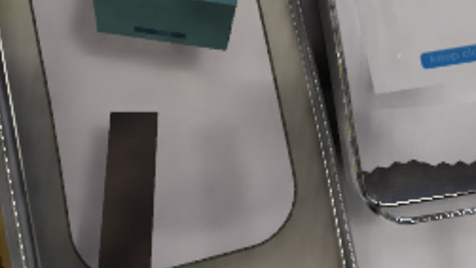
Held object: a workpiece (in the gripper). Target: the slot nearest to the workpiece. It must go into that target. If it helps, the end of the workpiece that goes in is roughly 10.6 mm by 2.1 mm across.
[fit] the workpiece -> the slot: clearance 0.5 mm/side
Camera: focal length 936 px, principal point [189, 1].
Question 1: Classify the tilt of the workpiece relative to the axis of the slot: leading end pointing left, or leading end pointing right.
left
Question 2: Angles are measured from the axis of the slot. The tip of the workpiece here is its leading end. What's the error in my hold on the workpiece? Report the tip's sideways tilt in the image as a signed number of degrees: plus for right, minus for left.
-6.4°
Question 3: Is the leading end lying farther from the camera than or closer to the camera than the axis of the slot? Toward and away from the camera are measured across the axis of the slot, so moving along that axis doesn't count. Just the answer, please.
farther
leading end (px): [134, 111]
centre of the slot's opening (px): [160, 32]
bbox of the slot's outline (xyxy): [134, 26, 186, 39]
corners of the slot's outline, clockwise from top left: [134, 26], [186, 34], [186, 39], [134, 31]
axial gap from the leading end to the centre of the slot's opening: 17.0 mm
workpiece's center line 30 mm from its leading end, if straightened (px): [110, 251]
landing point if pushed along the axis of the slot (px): [146, 40]
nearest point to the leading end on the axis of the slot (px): [148, 106]
